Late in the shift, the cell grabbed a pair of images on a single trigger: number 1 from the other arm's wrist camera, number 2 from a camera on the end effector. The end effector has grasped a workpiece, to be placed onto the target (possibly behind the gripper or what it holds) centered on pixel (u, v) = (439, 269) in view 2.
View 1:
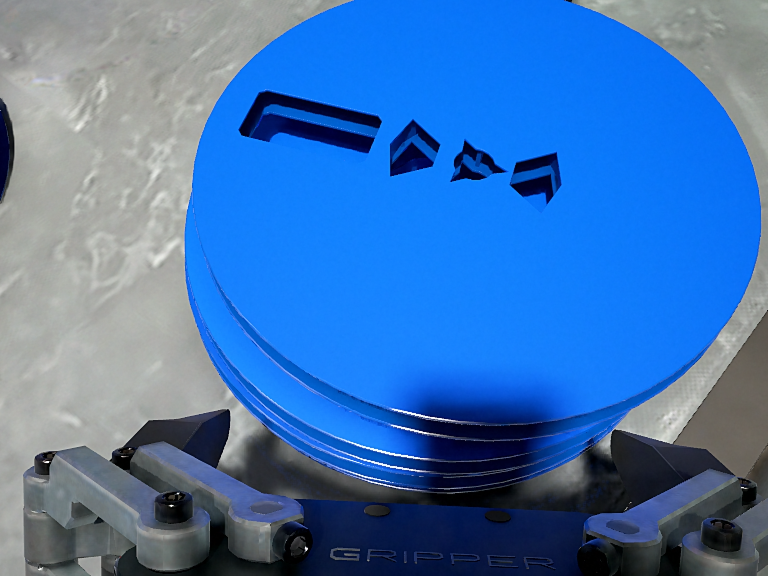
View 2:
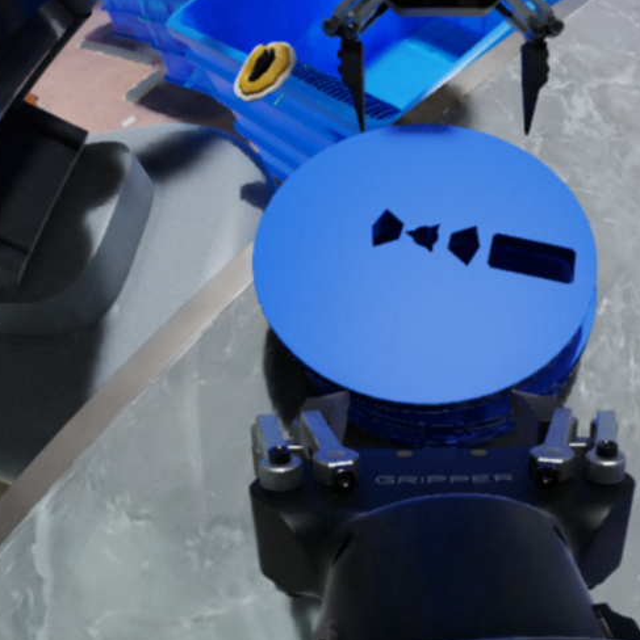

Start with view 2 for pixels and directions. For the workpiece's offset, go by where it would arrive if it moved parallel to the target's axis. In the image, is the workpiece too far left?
Yes
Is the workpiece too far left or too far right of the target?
left
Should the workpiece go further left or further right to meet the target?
right
